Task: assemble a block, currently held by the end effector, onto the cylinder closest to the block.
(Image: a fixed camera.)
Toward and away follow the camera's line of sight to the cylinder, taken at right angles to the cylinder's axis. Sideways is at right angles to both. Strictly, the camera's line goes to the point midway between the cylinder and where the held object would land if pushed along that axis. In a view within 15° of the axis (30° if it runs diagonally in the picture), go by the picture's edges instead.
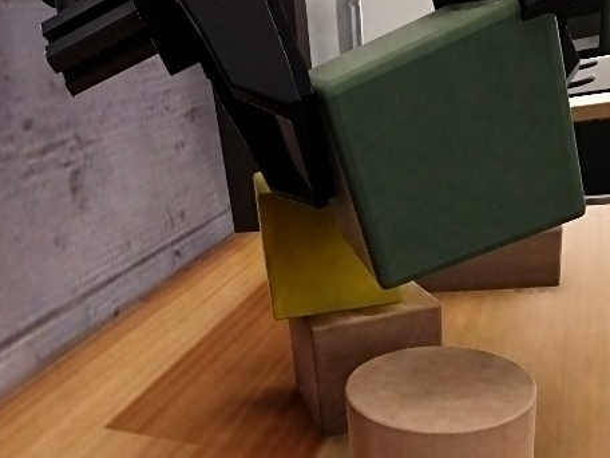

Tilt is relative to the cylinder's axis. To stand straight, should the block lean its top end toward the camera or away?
away
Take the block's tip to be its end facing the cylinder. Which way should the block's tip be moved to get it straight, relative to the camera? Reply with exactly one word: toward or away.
toward
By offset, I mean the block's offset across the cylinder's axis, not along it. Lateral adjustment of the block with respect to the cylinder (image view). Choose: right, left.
Left
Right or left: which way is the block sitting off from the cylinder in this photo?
right
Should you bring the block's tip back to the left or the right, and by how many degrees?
The left, 12°
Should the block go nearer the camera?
Yes
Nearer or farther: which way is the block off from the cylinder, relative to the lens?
Farther
